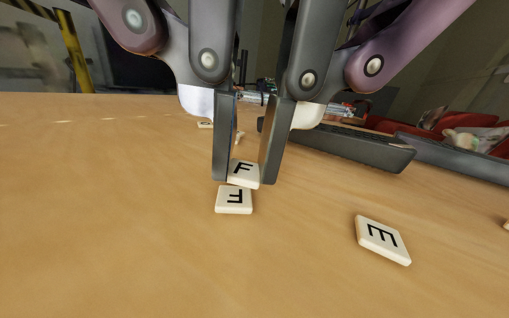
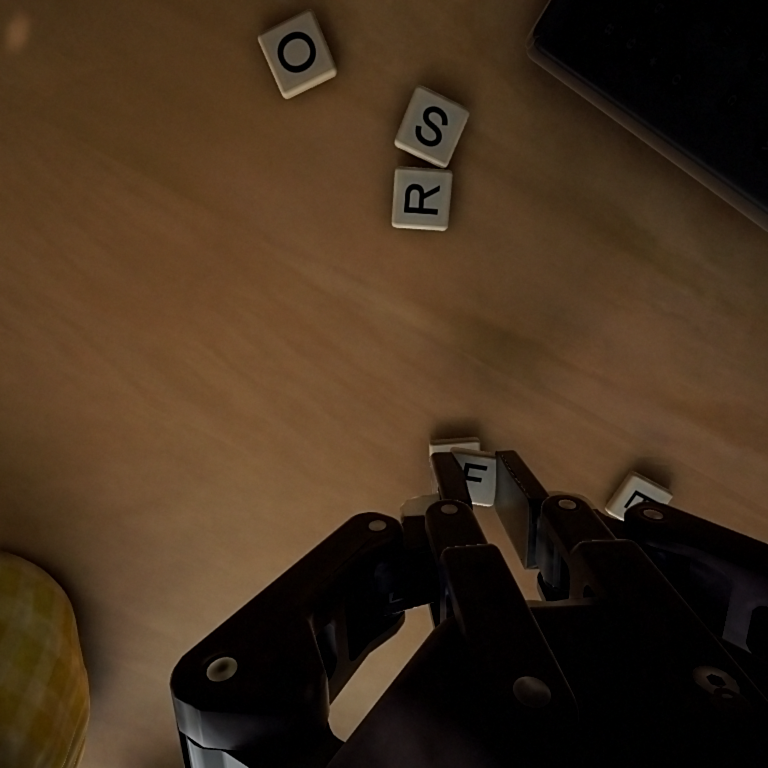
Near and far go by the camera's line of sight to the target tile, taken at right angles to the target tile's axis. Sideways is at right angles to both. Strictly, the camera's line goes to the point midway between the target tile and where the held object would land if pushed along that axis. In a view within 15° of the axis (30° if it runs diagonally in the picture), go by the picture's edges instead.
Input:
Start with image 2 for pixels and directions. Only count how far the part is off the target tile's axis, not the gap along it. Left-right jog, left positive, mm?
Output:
4 mm
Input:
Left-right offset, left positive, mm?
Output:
-4 mm
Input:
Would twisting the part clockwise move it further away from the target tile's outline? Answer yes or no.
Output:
Yes
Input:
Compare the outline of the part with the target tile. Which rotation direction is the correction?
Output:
Counterclockwise
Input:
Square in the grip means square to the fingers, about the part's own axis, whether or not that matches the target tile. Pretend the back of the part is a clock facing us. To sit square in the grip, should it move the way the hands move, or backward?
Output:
It should move backward, 12°.
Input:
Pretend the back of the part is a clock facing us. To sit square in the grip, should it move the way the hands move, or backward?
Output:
It should move backward, 12°.
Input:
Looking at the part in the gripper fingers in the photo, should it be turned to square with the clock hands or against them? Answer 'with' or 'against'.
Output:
against
